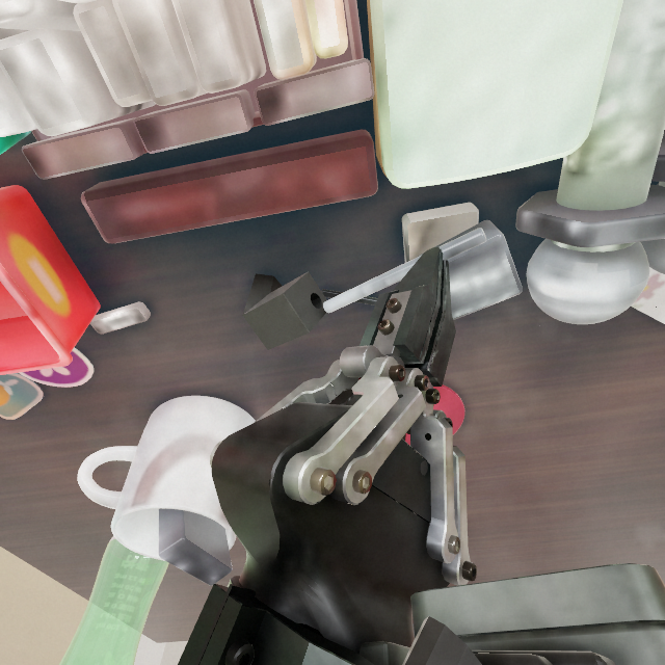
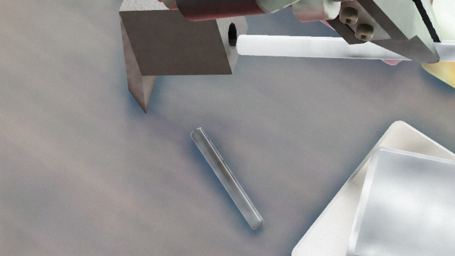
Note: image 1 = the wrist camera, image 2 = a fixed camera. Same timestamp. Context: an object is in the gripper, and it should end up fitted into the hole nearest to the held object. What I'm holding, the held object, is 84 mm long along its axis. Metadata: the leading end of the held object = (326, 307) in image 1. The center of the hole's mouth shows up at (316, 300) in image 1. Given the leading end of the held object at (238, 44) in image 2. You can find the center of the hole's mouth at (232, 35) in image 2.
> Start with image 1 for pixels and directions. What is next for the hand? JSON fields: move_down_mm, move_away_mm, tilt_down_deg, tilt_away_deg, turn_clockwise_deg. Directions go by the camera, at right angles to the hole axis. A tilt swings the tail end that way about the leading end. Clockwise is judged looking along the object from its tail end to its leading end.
{"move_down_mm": -5.7, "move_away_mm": -0.3, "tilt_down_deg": 0, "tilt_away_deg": -3, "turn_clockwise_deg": 0}
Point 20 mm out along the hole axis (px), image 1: (345, 286)
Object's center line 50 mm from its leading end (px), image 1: (409, 268)
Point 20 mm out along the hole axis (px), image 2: (290, 34)
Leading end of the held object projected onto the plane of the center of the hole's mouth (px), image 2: (227, 45)
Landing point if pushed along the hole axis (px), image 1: (321, 310)
